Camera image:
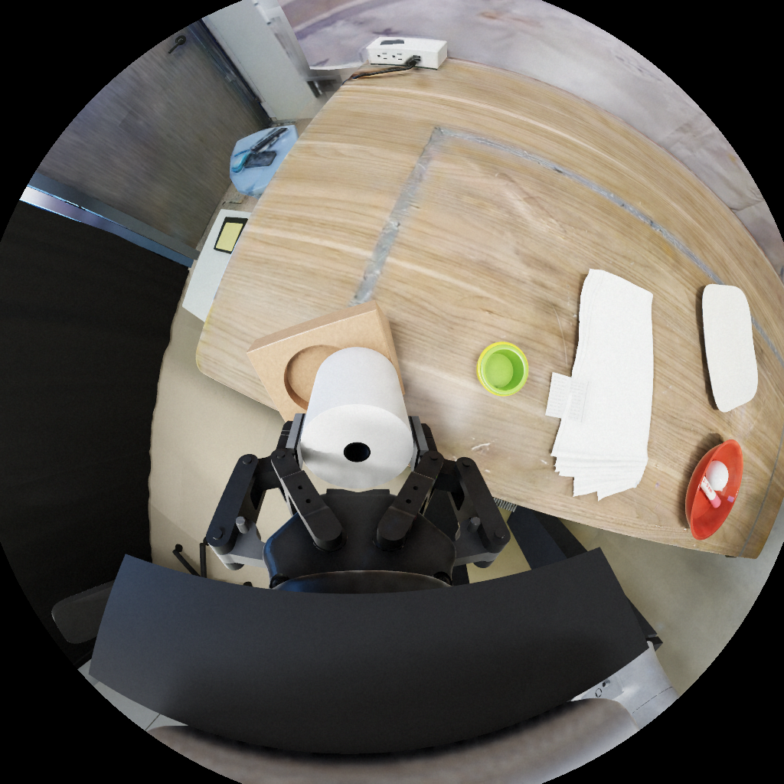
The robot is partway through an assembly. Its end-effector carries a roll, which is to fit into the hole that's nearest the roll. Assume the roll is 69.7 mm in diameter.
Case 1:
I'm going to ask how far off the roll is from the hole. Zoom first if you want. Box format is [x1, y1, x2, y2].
[230, 240, 500, 510]
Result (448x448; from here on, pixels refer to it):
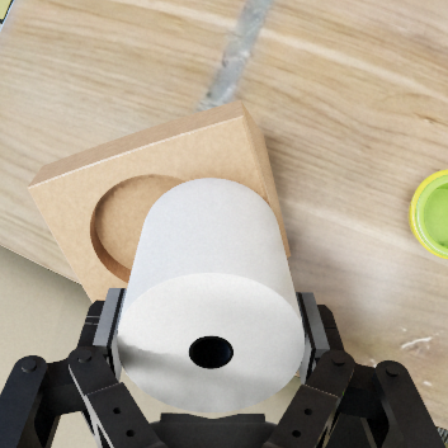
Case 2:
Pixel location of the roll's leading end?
(210, 242)
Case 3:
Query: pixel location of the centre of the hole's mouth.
(156, 236)
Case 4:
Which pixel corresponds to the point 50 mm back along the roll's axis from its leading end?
(210, 302)
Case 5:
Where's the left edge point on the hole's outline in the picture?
(89, 231)
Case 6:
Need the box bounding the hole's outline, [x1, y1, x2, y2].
[90, 174, 225, 290]
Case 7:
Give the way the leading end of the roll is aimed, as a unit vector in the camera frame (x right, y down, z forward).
[-0.10, -0.52, 0.85]
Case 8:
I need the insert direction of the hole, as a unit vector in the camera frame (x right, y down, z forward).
[-0.10, -0.57, 0.82]
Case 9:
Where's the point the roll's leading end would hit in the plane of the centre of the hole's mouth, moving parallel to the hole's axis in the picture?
(210, 236)
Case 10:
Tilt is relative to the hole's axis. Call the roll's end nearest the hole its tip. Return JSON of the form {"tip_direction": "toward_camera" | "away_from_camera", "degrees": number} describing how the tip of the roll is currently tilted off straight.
{"tip_direction": "away_from_camera", "degrees": 3.2}
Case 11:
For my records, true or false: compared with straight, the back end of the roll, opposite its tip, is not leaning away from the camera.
True
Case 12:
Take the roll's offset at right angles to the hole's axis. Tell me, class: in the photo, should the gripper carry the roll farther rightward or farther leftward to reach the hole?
It should carry it farther leftward.
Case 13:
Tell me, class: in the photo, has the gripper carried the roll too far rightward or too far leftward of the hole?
It has carried it too far rightward.
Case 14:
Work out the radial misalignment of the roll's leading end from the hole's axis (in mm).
27.9 mm
